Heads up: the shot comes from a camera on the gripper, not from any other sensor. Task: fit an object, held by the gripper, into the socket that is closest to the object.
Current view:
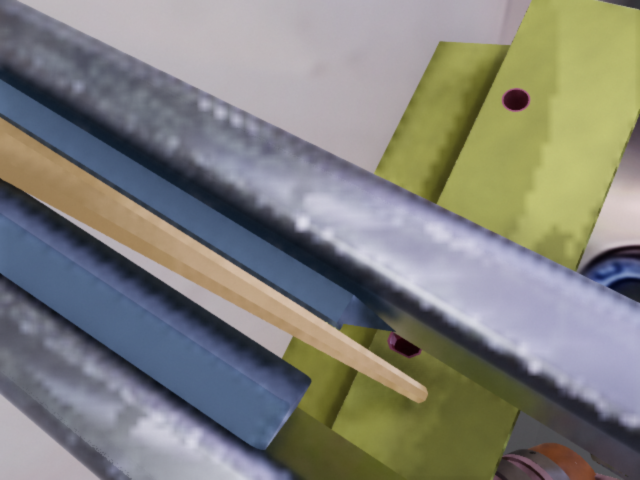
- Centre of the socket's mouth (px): (406, 340)
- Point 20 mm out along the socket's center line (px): (402, 332)
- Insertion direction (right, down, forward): [0.21, 0.29, 0.94]
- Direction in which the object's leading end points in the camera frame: [0.58, 0.47, 0.67]
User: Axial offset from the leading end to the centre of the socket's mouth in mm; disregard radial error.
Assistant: Unclear from nearly end-on: roughly 0 to 5 mm. A side view would help.
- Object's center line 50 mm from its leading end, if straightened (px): (411, 395)
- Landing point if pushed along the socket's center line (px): (418, 393)
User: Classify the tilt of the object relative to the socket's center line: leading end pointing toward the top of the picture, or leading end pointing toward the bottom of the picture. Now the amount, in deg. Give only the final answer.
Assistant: Down, 15°
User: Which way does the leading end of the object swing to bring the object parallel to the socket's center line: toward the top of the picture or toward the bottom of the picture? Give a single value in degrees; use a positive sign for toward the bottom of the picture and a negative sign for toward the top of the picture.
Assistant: -15
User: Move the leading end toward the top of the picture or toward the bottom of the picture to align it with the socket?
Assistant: Up
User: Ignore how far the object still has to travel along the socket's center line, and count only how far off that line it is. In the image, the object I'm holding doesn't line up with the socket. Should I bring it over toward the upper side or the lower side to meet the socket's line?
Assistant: upper
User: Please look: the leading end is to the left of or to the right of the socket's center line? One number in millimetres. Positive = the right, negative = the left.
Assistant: 2.3
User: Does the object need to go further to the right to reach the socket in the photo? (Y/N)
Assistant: N
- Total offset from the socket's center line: 13.3 mm
